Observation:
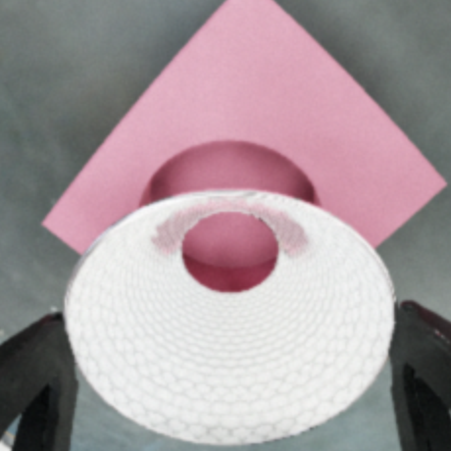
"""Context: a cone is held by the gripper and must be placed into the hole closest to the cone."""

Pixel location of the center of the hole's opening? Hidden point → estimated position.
[229, 228]
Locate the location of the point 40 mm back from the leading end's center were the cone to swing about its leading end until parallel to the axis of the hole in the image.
[224, 354]
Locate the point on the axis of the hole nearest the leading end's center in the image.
[229, 233]
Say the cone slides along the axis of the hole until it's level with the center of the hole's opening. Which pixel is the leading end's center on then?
[230, 248]
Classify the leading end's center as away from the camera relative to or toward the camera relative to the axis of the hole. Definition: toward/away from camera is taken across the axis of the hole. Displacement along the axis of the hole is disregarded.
Away
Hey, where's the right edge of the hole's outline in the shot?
[322, 233]
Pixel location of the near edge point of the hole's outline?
[235, 140]
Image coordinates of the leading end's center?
[230, 253]
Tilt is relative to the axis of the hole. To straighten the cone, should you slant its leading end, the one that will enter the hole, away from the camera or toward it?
toward
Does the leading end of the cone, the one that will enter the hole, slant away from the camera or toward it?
away
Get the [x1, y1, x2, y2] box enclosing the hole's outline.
[138, 140, 322, 300]
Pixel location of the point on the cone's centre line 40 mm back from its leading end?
[230, 346]
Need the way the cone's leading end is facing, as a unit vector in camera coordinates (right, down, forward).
[-0.01, -0.34, 0.94]
